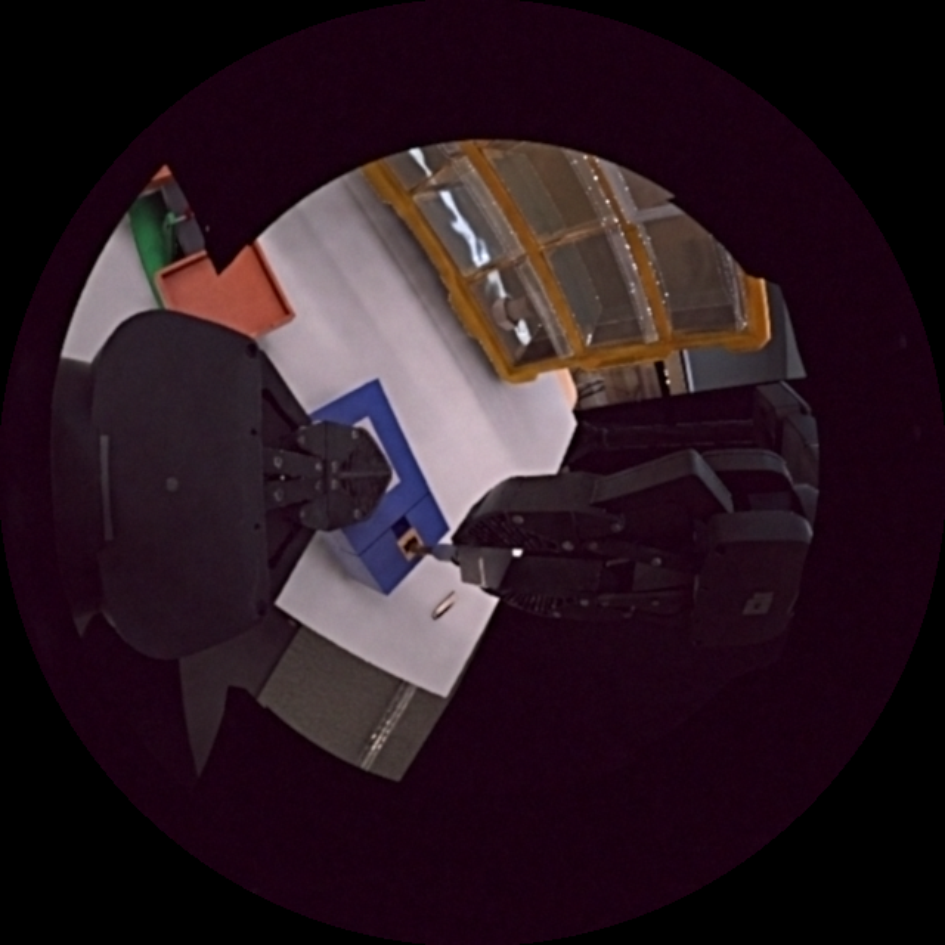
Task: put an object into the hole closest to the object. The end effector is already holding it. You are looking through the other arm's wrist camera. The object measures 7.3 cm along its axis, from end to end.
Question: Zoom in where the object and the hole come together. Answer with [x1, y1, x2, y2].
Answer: [350, 470, 500, 620]
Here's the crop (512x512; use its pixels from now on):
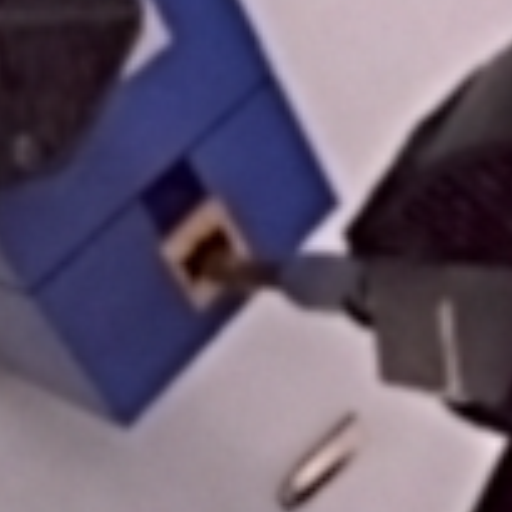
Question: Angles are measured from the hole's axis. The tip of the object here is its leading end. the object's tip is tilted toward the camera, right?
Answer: yes
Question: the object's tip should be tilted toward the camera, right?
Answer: no
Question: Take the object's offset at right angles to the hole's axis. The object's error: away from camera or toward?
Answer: Toward the camera.
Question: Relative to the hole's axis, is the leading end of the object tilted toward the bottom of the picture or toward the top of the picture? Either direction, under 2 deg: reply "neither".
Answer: Down
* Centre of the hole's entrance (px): [207, 253]
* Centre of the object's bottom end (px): [204, 268]
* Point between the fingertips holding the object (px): [434, 294]
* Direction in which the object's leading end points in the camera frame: [-0.81, 0.07, 0.58]
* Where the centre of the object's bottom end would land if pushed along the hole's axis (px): [195, 266]
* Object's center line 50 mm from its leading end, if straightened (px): [380, 309]
